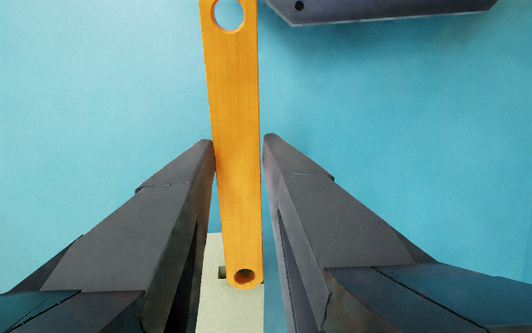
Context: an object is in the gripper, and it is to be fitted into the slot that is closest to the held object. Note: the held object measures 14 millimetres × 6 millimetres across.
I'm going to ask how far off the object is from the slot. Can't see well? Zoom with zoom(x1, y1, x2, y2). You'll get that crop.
zoom(160, 143, 350, 333)
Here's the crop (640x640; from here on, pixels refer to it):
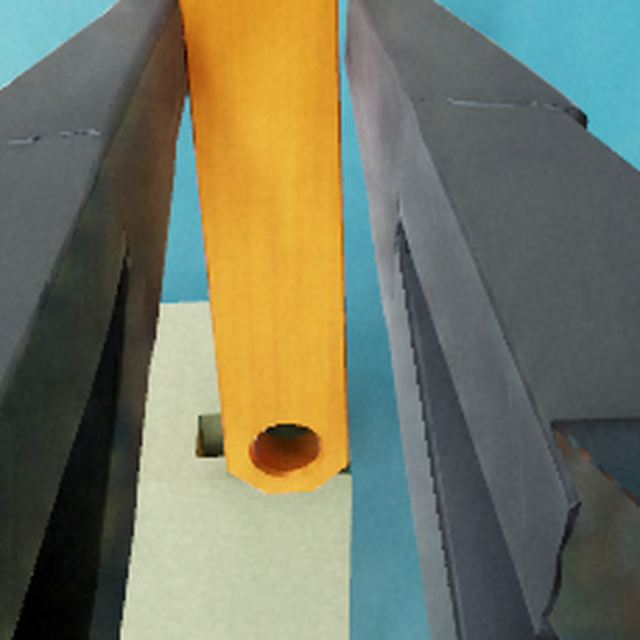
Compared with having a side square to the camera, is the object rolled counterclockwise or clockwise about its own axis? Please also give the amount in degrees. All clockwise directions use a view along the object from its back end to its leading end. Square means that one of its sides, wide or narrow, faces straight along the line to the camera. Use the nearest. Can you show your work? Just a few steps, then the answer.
Across its leading end, its midline runs from (252, 475) to (326, 471)
Square to the camera, that would run from (252, 476) to (326, 469)
So it's rolled about 3° clockwise
Answer: clockwise, 3°
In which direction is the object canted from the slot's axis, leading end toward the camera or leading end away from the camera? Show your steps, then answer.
If it were straight, the object would be seen about 37° from end-on
It's seen about 41° from end-on
Its back end leans 41 - 37 = 4° away from the camera, so its leading end points toward the camera
Answer: toward
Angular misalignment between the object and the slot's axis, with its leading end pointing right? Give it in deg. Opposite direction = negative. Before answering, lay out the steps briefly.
Leading end at (289, 473)
50 mm back along its center line: (267, 108)
If it were straight, that would be at (279, 130)
The difference has a component of 10.5 px left
At about 10.58 px/mm, that's 10.5 / 10.58 = 1.0 mm
Its back end leans asin(1.0 / 50) = 1° that way, so its leading end points right
Answer: 1
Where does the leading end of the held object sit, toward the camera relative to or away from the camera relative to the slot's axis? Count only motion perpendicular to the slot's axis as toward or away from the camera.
toward
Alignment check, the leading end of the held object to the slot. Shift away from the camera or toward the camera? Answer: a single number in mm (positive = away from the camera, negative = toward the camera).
7.8
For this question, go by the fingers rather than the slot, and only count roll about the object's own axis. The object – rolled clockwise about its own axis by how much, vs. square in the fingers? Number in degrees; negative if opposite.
3
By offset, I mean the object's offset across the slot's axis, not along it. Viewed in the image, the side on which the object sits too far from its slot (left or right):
Right
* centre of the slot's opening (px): (255, 433)
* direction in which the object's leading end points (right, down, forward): [0.01, 0.88, 0.48]
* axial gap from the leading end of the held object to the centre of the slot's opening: 2.1 mm
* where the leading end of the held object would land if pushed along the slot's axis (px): (289, 484)
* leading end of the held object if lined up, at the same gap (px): (254, 421)
